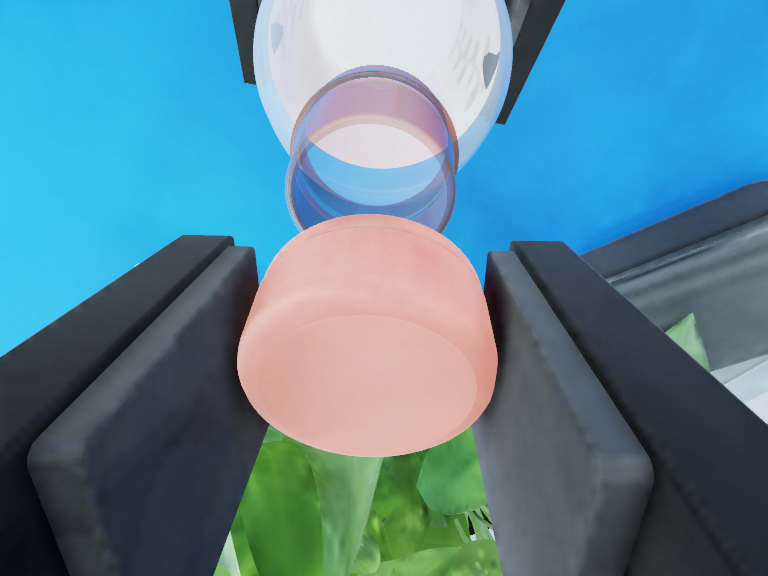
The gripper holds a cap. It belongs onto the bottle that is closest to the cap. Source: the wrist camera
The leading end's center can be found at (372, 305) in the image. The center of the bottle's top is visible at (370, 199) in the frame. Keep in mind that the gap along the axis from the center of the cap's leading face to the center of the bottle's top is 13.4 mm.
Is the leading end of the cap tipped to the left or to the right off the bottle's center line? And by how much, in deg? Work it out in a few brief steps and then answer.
Leading end at (372, 305)
10 mm back along its center line: (368, 361)
If it were straight, that would be at (368, 359)
The difference has a component of 0.5 px to the right
At about 8.33 px/mm, that's 0.5 / 8.33 = 0.1 mm
Its back end leans asin(0.1 / 10) = 1° that way, so its leading end points to the left
Final answer: left, 1°

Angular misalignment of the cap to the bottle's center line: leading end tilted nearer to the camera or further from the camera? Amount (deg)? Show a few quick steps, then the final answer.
If it were straight, the cap would be seen about 41° from end-on
It's seen about 42° from end-on
Its back end leans 42 - 41 = 1° further from the camera, so its leading end points nearer to the camera
Final answer: nearer, 1°

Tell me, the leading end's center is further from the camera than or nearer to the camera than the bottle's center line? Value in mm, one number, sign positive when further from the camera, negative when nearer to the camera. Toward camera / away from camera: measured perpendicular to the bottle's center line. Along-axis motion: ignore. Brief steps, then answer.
Leading end at (372, 305), bottle at (370, 199)
Gap along the axis ≈ 13.4 mm
Pushed straight on, it lands at (376, 251)
Its miss has a component of 50.7 px further from the camera
Scale that way ≈ 5.66 px/mm
Offset = 50.7 / 5.66 = 9.0 mm
Final answer: +9.0

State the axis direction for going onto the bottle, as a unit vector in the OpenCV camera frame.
[0.03, -0.62, 0.78]

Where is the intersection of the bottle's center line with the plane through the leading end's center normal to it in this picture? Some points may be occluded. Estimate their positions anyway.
(365, 250)
